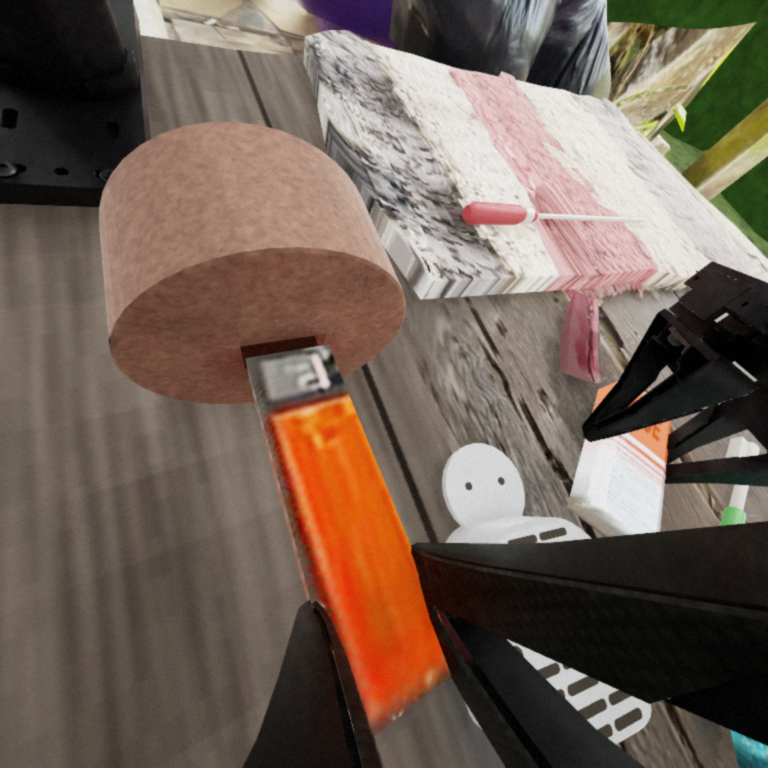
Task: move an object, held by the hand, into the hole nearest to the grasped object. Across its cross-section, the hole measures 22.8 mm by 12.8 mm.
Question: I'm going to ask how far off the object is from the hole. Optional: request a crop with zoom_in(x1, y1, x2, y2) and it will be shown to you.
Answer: zoom_in(70, 250, 530, 710)
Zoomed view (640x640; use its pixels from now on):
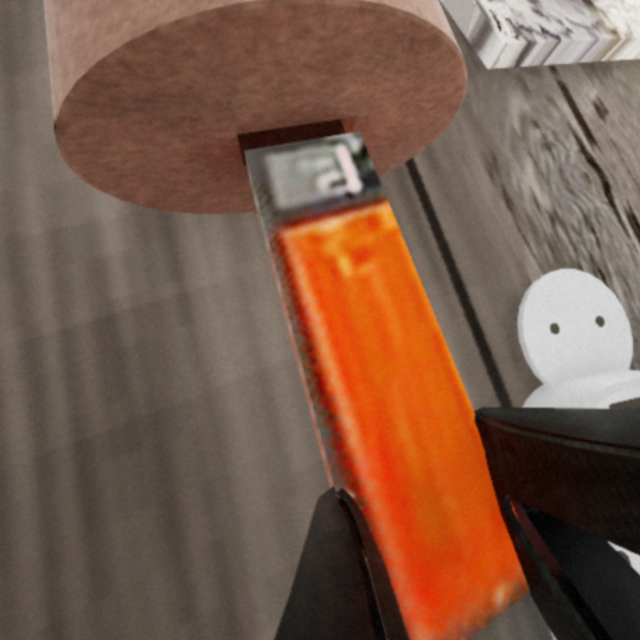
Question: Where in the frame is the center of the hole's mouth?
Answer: (299, 141)
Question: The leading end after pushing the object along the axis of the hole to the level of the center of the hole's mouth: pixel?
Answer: (299, 140)
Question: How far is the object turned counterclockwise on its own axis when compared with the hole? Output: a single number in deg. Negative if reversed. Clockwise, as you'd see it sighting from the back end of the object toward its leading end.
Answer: -2
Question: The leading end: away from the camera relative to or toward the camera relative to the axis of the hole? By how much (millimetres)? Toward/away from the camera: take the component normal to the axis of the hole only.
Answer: 0 mm
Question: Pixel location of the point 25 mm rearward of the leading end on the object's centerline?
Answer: (341, 268)
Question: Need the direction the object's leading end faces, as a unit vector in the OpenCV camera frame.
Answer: [-0.39, -0.84, 0.38]
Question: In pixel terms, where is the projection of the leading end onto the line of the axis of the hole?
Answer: (304, 158)
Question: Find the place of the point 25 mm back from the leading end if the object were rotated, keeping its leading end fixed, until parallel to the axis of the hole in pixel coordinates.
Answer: (337, 274)
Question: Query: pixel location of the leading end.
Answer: (304, 157)
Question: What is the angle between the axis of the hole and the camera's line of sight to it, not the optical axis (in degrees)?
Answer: 62 degrees
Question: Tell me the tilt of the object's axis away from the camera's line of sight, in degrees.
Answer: 58 degrees
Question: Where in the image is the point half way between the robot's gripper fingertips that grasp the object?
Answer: (418, 492)
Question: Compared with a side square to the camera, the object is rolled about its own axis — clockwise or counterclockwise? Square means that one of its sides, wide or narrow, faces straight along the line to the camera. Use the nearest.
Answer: Clockwise
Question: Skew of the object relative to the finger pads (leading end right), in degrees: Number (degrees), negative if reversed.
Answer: 1
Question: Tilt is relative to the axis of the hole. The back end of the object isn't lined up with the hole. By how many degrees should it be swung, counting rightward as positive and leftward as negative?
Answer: -2°
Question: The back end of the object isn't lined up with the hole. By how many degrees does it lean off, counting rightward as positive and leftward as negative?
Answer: +2°
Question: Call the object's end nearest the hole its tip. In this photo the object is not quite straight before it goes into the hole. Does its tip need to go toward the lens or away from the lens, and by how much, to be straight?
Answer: Toward the lens, 7°
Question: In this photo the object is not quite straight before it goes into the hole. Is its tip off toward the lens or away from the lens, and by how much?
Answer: Away from the lens, 7°
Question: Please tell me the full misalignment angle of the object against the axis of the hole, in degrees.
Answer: 7 degrees
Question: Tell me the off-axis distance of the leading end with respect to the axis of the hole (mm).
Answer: 0 mm
